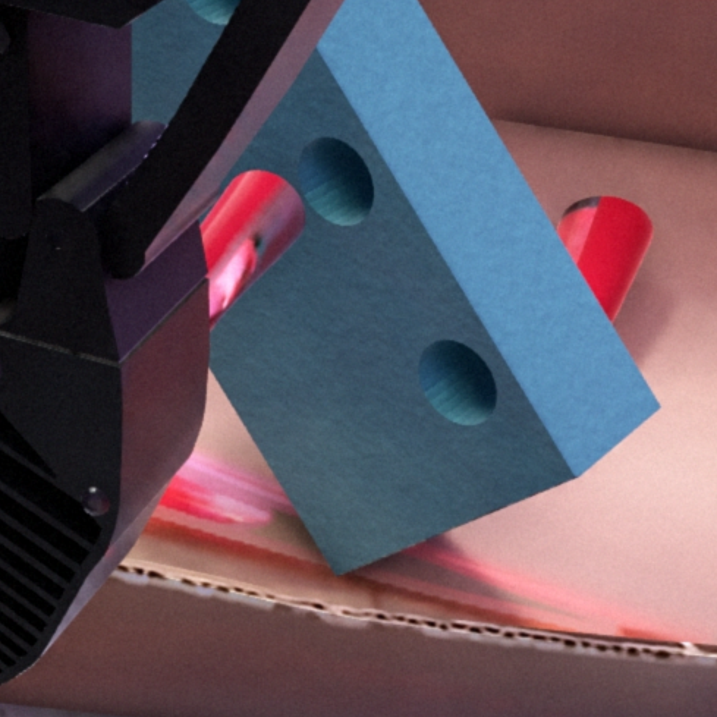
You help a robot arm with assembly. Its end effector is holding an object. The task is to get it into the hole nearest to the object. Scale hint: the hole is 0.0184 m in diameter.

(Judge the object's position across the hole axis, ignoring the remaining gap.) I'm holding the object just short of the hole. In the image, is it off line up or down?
up
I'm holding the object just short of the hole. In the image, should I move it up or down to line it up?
down
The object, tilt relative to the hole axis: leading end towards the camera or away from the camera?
away
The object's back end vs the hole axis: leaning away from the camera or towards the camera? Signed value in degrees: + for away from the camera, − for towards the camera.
-13
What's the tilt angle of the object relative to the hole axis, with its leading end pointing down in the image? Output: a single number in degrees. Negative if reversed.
-13
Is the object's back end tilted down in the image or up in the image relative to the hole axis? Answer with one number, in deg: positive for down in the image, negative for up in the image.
13
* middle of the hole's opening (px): (335, 181)
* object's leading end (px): (265, 209)
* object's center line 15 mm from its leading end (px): (236, 247)
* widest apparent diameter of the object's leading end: 87 px
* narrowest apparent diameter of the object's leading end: 71 px
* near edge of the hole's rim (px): (365, 164)
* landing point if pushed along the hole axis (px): (331, 171)
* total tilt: 18°
